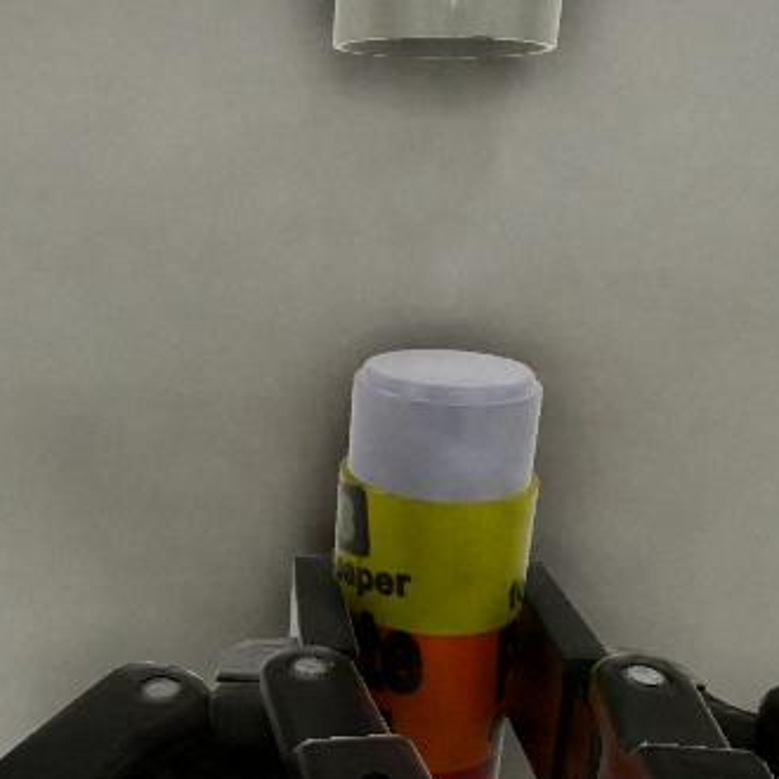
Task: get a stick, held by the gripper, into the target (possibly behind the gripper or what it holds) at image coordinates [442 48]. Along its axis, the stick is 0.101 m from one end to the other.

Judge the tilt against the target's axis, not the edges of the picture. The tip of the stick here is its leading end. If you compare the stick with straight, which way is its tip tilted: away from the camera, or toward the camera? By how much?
Toward the camera, 2 degrees

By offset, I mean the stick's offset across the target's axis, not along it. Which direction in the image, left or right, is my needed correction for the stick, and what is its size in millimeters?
Left, 5.1 mm

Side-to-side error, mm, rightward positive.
5.1 mm

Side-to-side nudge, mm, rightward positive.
-5.1 mm
